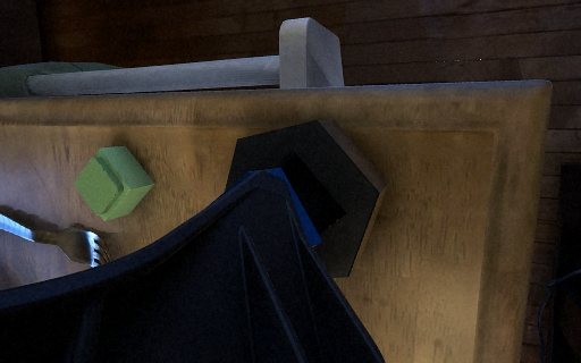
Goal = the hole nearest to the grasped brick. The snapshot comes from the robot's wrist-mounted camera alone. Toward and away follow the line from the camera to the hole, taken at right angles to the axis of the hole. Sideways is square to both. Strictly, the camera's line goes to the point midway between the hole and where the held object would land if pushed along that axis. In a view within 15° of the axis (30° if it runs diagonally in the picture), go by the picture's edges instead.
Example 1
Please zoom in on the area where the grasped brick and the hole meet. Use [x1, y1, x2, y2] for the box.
[190, 100, 390, 300]
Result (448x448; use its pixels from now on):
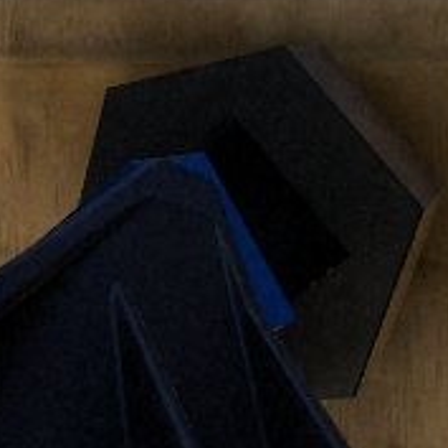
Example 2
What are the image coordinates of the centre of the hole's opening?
(225, 238)
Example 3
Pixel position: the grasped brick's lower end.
(186, 275)
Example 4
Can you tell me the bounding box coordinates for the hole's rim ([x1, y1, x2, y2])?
[114, 110, 350, 359]
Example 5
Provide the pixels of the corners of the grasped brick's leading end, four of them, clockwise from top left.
(93, 240), (205, 151), (297, 317), (169, 392)
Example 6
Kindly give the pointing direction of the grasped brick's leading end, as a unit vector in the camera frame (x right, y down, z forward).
[0.56, -0.10, 0.82]
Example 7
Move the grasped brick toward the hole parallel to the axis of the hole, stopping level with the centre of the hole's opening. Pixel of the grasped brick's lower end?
(231, 248)
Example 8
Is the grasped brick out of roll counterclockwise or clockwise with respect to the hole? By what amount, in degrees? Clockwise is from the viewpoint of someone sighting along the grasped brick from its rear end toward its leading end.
6.8 degrees clockwise
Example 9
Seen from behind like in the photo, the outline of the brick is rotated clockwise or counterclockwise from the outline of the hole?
clockwise
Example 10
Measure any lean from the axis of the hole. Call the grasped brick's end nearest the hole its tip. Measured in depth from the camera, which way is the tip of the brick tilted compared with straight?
Toward the camera
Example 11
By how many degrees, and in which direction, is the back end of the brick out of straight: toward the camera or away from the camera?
8.1°, away from the camera
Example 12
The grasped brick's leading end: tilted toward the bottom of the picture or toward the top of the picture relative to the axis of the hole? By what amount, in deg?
8.0 degrees down
